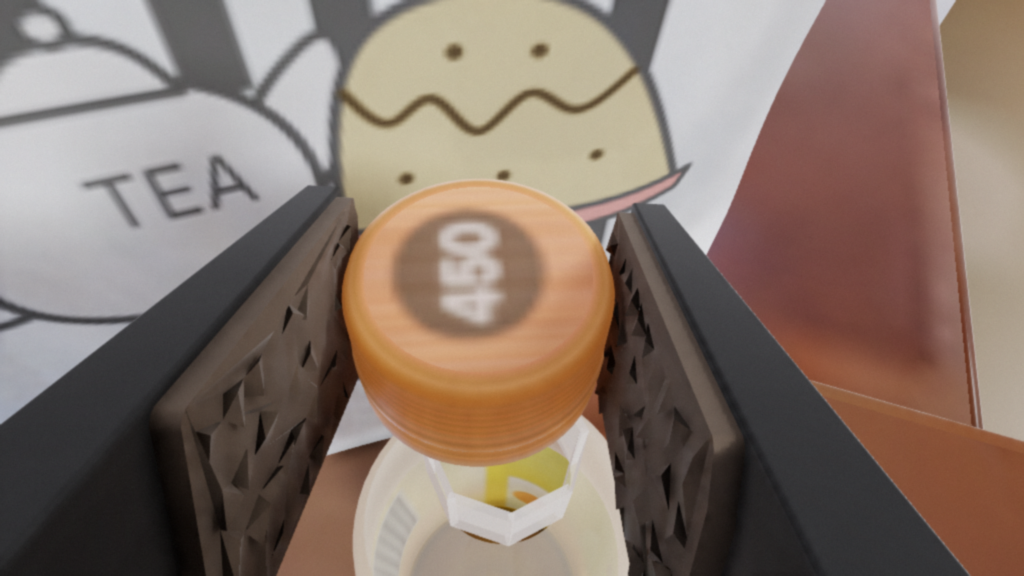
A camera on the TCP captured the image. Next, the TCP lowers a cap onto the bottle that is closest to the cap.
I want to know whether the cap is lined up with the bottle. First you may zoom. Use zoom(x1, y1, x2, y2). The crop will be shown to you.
zoom(300, 160, 690, 550)
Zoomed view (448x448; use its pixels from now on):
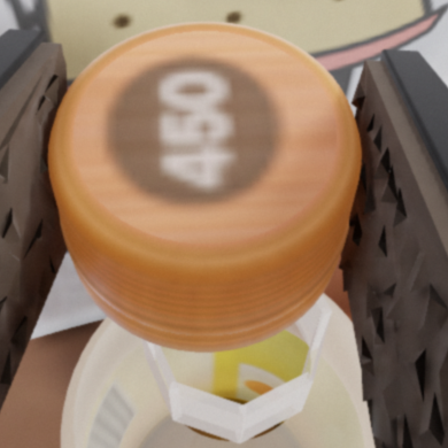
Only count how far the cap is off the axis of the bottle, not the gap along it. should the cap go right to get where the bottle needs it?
yes
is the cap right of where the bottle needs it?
no
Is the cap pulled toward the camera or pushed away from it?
pushed
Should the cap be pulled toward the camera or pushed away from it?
pulled
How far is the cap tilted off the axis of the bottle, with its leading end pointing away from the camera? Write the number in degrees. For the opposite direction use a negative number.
-1
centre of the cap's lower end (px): (207, 221)
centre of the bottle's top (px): (236, 316)
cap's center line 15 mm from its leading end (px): (206, 149)
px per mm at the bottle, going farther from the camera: 7.0
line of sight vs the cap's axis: 29°
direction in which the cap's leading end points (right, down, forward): [-0.04, 0.57, 0.82]
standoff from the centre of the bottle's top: 19.9 mm
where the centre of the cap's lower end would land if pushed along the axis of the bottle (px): (207, 289)
